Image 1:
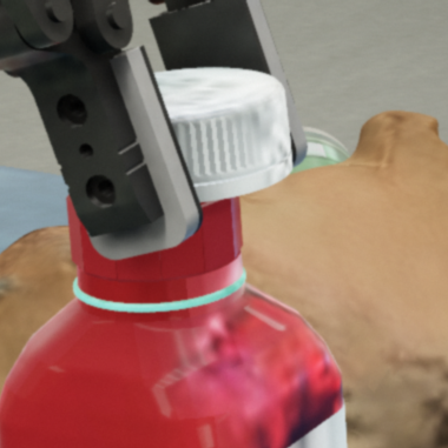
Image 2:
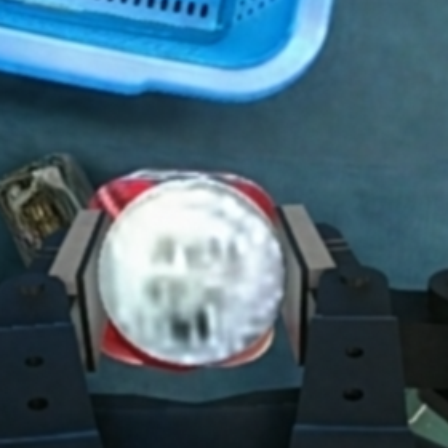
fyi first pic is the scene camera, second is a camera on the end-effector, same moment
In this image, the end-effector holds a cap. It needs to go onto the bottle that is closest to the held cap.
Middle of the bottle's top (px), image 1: x=152, y=190
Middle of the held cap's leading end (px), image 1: x=190, y=174
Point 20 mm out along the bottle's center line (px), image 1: x=144, y=93
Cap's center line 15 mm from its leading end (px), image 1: x=183, y=100
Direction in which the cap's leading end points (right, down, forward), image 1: [0.10, 0.95, 0.30]
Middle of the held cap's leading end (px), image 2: x=193, y=263
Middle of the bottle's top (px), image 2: x=176, y=306
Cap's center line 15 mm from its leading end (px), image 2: x=192, y=277
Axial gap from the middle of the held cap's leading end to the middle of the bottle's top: 5.6 mm
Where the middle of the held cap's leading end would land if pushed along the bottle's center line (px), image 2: x=193, y=259
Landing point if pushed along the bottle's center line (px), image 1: x=192, y=201
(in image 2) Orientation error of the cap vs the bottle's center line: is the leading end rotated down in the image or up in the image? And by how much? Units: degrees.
Up, 1.2°
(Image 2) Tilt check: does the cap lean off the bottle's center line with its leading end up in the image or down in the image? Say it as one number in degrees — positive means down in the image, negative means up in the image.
-1.2
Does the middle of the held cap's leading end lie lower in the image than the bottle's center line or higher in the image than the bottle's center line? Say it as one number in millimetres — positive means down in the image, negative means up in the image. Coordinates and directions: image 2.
-11.7
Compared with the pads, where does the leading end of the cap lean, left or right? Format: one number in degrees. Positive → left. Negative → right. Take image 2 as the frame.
-0.6
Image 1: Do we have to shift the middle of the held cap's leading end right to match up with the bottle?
No
